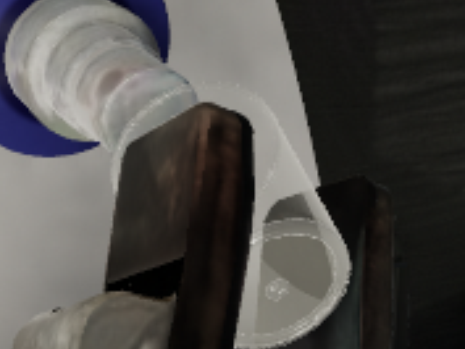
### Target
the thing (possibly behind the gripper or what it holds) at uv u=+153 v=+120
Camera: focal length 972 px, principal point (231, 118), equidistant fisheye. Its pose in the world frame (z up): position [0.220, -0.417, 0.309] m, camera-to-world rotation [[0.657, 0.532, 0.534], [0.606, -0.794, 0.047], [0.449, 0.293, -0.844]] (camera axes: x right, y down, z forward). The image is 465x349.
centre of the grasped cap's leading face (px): (197, 159)
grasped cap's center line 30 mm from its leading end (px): (270, 276)
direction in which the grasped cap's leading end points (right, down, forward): [-0.34, -0.47, 0.81]
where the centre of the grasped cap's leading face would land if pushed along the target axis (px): (159, 129)
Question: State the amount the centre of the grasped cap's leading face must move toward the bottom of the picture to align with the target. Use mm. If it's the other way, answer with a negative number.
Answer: -1.9
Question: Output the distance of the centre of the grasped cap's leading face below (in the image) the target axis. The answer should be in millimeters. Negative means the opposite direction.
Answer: 1.9
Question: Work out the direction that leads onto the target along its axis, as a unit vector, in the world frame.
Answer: [0.00, 0.00, -1.00]
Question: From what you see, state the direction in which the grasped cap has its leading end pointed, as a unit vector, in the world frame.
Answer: [-0.04, 0.21, -0.98]
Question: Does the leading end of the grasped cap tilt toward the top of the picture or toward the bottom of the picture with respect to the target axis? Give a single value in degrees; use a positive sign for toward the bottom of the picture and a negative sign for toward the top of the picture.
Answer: -10
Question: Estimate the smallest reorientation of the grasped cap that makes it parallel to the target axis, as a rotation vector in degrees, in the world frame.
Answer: [-12, -3, 0]
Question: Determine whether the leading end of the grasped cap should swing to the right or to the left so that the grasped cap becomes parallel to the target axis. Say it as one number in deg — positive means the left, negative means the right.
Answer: 6
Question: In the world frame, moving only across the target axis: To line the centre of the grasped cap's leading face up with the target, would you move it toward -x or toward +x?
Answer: -x
